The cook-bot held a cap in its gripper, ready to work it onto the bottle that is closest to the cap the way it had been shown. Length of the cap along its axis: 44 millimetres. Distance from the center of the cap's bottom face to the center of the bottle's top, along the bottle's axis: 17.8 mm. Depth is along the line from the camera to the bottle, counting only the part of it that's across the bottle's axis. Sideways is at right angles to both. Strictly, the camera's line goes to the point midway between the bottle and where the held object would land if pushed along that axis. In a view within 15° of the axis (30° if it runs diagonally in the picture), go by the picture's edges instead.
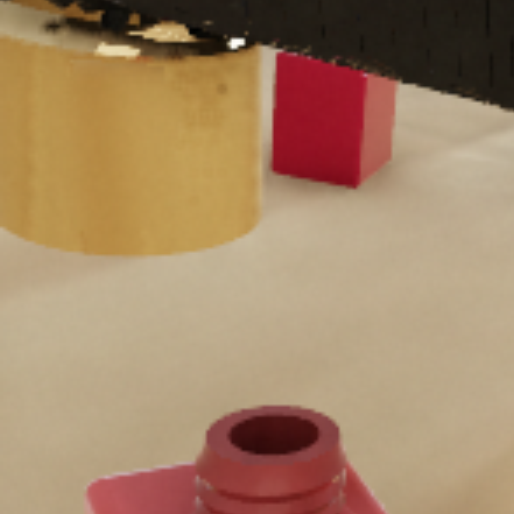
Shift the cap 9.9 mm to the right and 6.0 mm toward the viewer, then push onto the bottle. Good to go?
Not yet. Tilt the cap's tail end 2.3° to the right and 4.4° away from the viewer, pivoting on its lower end. Then make that move, and guide it straight on.

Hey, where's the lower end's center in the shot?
[135, 207]

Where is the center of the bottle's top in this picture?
[275, 434]

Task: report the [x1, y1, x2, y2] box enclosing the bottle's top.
[203, 404, 342, 466]

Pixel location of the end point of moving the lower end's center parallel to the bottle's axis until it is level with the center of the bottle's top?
[137, 403]

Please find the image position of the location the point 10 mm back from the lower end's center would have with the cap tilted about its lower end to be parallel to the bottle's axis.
[134, 82]

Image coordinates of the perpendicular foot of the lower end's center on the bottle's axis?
[284, 242]

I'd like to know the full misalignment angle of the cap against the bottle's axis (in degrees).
4.9°
